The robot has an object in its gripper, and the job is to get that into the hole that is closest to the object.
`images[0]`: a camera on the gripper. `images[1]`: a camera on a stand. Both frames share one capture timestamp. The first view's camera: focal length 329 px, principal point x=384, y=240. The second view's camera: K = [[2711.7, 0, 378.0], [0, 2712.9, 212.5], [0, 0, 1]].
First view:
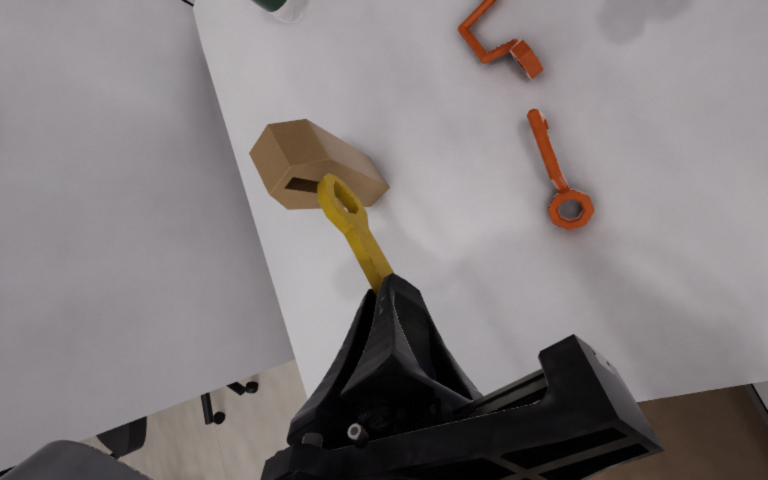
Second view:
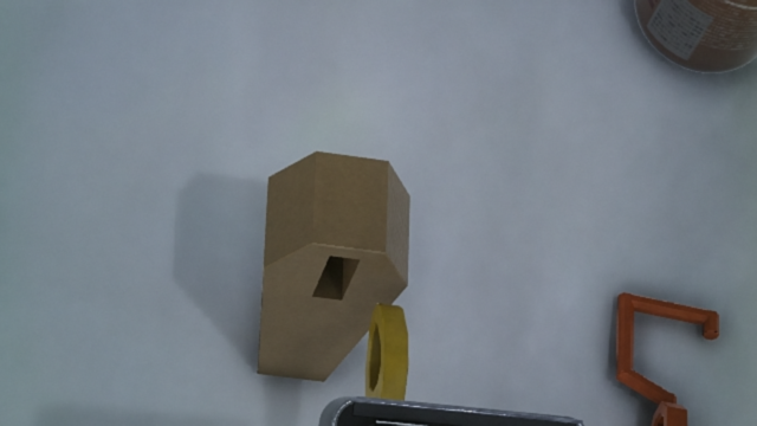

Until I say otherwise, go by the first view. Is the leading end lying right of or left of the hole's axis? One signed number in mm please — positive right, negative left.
13

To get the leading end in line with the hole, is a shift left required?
Yes

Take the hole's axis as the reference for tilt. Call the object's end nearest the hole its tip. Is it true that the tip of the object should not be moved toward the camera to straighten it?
No

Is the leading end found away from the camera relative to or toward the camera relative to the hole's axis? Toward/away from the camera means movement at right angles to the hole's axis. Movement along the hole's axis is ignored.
Toward

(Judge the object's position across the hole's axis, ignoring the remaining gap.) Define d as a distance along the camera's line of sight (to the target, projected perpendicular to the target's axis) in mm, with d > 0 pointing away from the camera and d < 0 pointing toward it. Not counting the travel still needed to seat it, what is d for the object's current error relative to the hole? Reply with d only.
-11
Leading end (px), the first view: x=327, y=178
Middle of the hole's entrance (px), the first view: x=307, y=185
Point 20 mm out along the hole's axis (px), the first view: x=320, y=209
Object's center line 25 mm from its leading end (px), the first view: x=344, y=209
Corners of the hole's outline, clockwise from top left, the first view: x=292, y=177, x=329, y=183, x=320, y=193, x=284, y=188
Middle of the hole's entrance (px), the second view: x=335, y=278
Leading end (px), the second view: x=386, y=308
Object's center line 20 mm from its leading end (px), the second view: x=386, y=360
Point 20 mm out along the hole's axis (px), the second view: x=333, y=331
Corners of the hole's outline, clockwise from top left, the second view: x=329, y=255, x=360, y=259, x=341, y=300, x=311, y=296
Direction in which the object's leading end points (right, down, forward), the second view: [0.00, -0.84, 0.54]
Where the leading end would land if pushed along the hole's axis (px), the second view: x=387, y=282
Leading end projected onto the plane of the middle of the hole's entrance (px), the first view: x=321, y=166

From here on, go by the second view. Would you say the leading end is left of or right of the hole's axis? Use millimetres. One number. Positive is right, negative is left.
17

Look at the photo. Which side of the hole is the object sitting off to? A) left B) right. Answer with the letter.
B

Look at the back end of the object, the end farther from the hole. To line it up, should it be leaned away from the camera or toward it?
Away

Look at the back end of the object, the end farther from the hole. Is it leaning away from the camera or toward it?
Toward it
